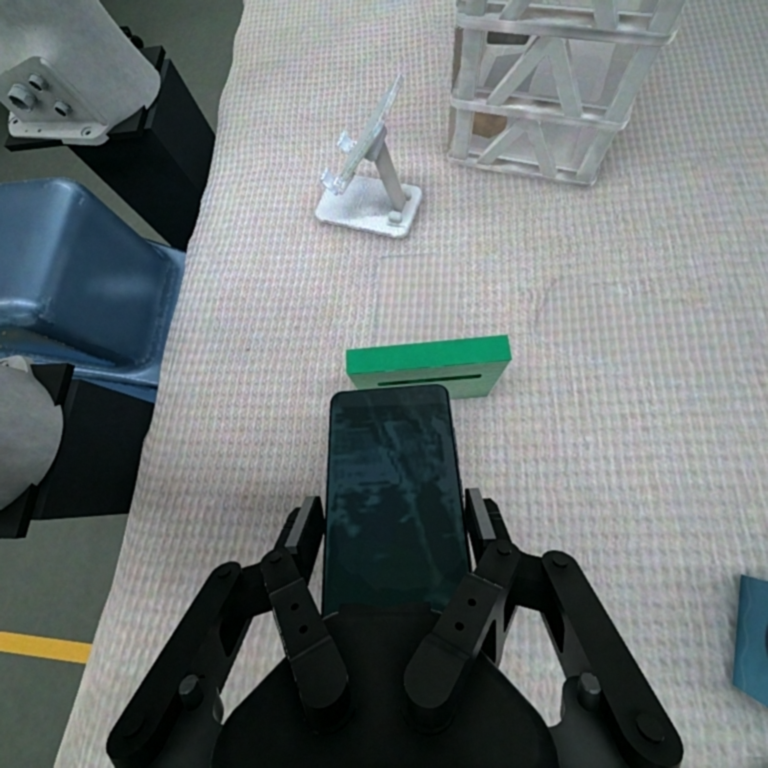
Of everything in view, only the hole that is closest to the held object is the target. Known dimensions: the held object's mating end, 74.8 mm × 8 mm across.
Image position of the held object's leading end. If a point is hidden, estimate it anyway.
[388, 388]
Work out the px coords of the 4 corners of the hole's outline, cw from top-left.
[376, 382], [482, 373], [480, 377], [378, 386]
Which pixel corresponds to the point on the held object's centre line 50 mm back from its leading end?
[391, 466]
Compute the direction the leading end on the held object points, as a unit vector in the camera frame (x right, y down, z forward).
[-0.03, -0.89, 0.46]
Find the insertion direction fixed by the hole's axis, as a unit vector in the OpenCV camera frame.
[-0.05, -0.95, 0.30]
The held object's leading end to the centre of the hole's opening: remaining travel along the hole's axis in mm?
13.7 mm
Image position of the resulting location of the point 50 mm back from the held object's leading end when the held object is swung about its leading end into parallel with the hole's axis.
[393, 469]
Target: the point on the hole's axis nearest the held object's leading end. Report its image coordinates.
[430, 398]
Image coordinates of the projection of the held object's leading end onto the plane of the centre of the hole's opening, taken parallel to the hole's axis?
[387, 368]
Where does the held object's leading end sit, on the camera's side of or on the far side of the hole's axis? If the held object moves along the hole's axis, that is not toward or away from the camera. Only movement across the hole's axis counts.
Camera's side
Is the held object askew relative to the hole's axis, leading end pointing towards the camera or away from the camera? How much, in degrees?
Away, 10°
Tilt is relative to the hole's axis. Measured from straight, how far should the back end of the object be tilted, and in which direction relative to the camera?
10°, away from the camera
